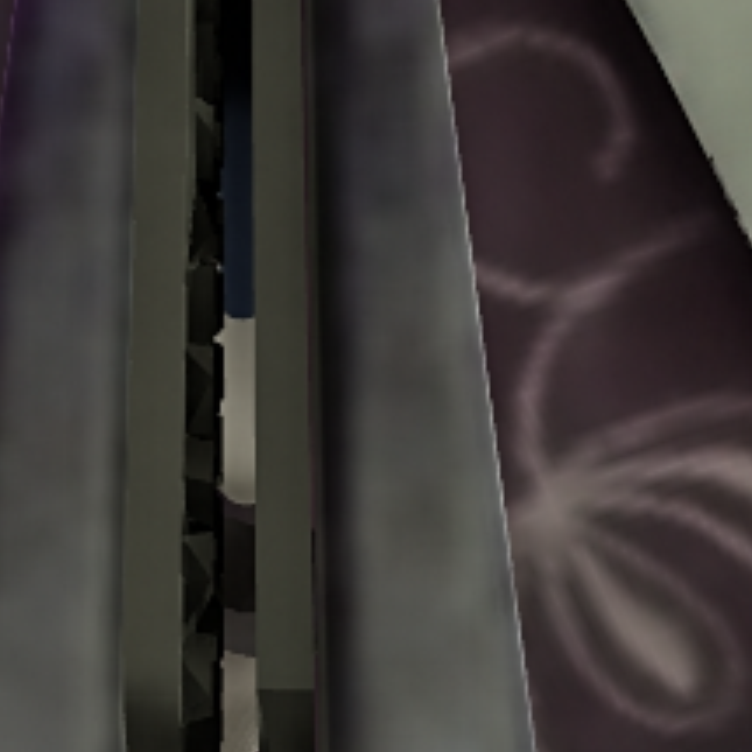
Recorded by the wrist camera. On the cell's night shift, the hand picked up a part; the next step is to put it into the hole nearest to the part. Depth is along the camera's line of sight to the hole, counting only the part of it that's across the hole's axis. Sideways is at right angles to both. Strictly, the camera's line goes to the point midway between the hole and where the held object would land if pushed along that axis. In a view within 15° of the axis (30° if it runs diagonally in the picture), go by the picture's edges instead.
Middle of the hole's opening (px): [236, 564]
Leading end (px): [246, 493]
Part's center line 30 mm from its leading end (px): [235, 90]
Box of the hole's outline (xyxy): [182, 516, 290, 613]
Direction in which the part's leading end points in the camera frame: [0.07, 0.80, 0.59]
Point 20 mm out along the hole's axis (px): [377, 322]
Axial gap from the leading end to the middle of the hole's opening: 2 mm
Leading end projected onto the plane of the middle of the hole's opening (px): [236, 512]
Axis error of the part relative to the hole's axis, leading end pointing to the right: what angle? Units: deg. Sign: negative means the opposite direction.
19.9
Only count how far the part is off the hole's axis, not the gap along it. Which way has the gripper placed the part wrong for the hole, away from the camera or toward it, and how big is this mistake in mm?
Away from the camera, 3 mm.
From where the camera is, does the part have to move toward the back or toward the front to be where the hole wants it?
front
